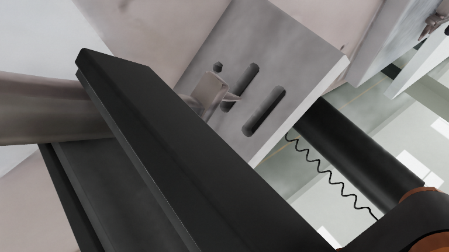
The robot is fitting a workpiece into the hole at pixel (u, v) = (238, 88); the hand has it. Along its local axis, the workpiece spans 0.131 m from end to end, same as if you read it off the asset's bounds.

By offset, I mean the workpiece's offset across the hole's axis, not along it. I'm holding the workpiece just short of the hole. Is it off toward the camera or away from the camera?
It's off away from the camera.
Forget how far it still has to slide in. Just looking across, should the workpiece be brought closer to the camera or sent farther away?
closer
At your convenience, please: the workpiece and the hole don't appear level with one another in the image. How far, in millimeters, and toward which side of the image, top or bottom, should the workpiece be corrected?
Toward the top, 15.8 mm
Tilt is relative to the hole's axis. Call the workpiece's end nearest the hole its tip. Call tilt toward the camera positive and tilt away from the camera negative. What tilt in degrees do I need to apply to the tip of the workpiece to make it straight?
+5°
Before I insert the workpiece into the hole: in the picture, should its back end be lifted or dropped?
Lifted
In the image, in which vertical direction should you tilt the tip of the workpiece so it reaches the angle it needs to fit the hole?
Down
